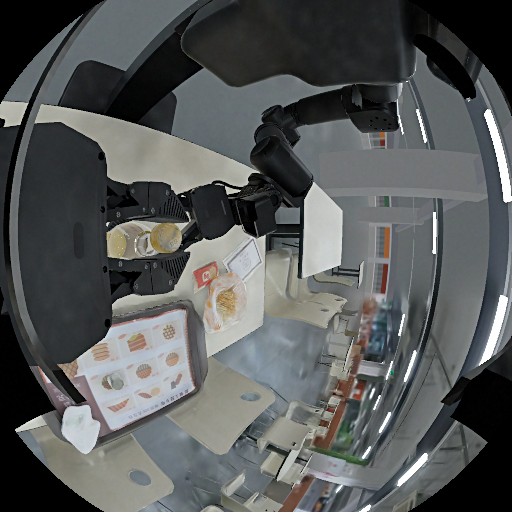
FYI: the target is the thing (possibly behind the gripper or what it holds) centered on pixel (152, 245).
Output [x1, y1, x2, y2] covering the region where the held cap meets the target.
[110, 180, 210, 280]
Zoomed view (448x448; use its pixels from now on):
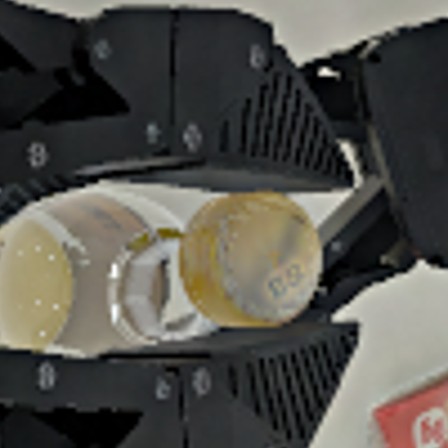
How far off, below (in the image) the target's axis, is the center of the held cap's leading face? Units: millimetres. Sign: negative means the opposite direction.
-7
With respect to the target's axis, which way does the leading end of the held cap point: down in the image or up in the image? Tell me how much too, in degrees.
0 deg
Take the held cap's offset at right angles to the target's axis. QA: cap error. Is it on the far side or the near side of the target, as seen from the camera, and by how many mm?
Far side, 5 mm
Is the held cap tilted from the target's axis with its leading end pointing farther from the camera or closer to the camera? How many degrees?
closer, 2 deg
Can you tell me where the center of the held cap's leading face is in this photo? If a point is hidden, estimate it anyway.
[232, 260]
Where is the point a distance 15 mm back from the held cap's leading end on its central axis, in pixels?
[268, 259]
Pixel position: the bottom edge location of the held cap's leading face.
[234, 326]
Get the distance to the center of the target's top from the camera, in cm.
23.0 cm
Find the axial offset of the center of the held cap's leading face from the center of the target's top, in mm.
12 mm
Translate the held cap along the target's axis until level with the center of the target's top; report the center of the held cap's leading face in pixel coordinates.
[208, 261]
